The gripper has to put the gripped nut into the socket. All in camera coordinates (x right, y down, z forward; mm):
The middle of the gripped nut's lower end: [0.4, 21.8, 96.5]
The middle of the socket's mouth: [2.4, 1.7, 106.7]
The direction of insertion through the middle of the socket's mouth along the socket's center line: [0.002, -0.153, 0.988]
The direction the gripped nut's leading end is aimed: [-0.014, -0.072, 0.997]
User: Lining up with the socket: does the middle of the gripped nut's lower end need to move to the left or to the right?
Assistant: Right
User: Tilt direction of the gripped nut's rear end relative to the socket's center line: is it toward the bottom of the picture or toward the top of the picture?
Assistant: Up
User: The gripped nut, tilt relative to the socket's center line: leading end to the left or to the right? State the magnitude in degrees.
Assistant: 1° left
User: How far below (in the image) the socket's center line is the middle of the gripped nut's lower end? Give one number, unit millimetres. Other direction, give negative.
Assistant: 18.3
